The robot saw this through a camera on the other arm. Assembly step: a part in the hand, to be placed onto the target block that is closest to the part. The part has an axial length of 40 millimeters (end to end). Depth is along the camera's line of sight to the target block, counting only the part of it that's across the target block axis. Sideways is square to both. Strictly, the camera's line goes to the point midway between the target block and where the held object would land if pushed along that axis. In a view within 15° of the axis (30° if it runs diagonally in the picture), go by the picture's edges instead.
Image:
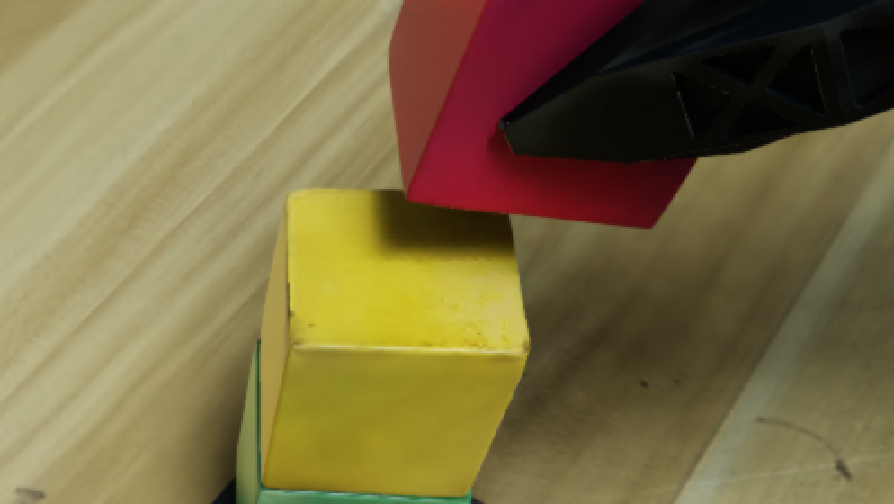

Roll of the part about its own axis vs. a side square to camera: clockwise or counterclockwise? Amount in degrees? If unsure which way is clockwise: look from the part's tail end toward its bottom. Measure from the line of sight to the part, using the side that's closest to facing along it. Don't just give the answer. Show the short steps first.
Across its bottom, its midline runs from [392, 124] to [629, 150]
Square to the camera, that would run from [398, 96] to [628, 180]
So it's rolled about 23° counterclockwise
So: 23° counterclockwise
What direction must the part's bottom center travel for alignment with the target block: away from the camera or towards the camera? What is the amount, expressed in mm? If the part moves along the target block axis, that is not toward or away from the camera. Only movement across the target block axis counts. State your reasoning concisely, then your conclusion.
Bottom at [511, 137], target block at [402, 264]
Gap along the axis ≈ 12.9 mm
Pushed straight on, it lands at [489, 198]
Its miss has a component of 84.6 px away from the camera
Scale that way ≈ 4.0 px/mm
Offset = 84.6 / 4.0 = 21.2 mm
So: 21.2 mm towards
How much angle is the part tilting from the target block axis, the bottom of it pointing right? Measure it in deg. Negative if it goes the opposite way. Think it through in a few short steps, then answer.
Bottom at [511, 137]
20 mm back along its center line: [562, 31]
If it were straight, that would be at [548, 30]
The difference has a component of 13.8 px right
At about 6.9 px/mm, that's 13.8 / 6.9 = 2.0 mm
Its tail end leans asin(2.0 / 20) = 6° that way, so its bottom points left
So: -6
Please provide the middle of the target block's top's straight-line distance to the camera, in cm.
22.7 cm
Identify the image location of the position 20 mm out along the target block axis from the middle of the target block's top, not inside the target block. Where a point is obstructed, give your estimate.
[430, 169]
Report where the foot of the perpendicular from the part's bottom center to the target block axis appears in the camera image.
[419, 205]
